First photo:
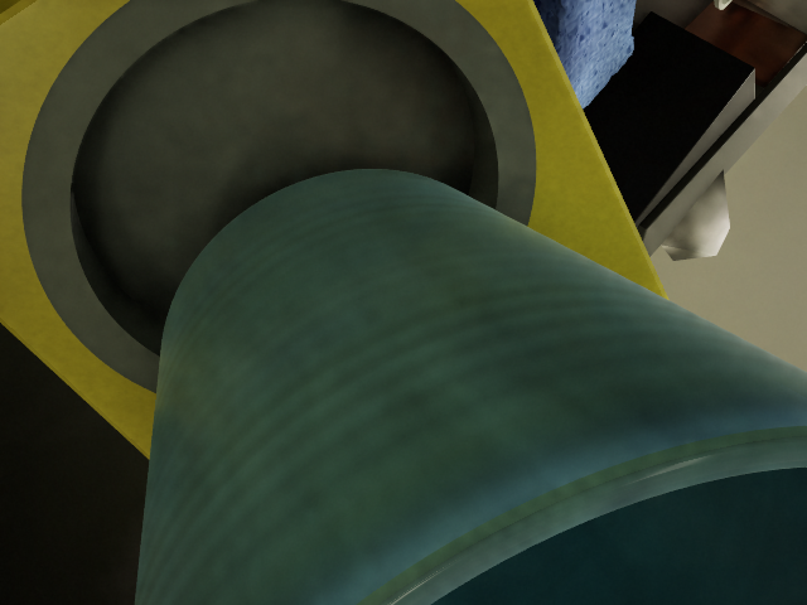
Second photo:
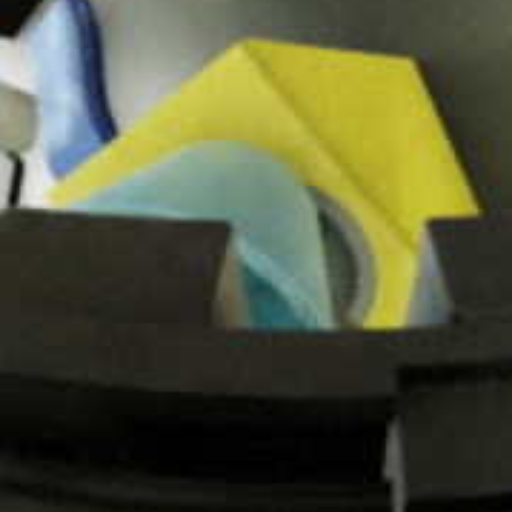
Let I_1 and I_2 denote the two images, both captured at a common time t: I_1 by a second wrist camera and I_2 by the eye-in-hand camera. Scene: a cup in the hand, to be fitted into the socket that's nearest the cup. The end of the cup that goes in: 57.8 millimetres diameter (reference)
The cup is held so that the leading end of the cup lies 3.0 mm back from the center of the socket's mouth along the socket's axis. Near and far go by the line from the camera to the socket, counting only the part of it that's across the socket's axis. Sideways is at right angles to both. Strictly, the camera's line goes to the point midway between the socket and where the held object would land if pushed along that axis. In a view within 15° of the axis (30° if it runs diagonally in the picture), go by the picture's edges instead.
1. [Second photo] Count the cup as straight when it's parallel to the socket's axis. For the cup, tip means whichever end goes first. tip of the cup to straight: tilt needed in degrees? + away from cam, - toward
+6°
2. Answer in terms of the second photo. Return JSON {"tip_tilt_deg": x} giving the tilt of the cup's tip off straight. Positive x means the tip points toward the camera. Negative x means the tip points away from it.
{"tip_tilt_deg": 6}
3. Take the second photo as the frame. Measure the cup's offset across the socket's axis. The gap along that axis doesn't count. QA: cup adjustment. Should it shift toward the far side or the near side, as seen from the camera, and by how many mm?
Far side, 14 mm
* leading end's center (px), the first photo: (350, 342)
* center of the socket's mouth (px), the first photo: (296, 212)
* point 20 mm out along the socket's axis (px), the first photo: (323, 288)
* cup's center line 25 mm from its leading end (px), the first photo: (403, 437)
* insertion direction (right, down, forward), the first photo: [-0.26, -0.53, 0.81]
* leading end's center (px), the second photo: (228, 223)
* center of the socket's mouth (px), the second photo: (263, 279)
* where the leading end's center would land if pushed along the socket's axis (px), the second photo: (230, 220)
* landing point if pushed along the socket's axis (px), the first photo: (346, 331)
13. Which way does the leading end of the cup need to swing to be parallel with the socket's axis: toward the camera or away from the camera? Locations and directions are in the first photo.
toward
